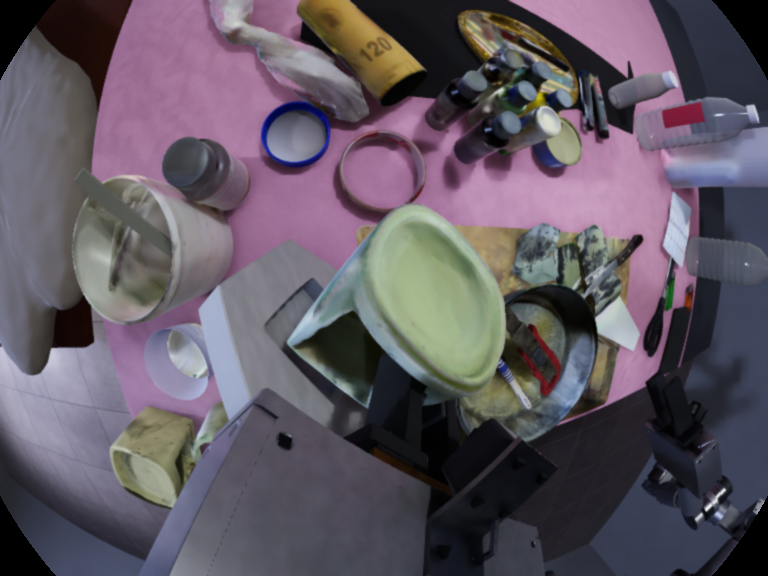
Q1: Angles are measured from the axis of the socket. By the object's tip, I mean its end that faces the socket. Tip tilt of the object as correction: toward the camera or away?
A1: As correction, the tip should be tilted 17° toward the camera.

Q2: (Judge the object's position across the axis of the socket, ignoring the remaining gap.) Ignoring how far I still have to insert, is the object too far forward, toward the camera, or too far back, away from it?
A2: It's too far forward.

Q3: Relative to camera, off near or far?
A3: Near

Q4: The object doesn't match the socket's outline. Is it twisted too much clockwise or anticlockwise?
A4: anticlockwise

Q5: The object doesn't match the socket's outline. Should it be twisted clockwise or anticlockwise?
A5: clockwise

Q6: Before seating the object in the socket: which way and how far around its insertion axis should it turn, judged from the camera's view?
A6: clockwise 5°

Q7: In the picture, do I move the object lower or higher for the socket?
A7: Move it higher in the picture.
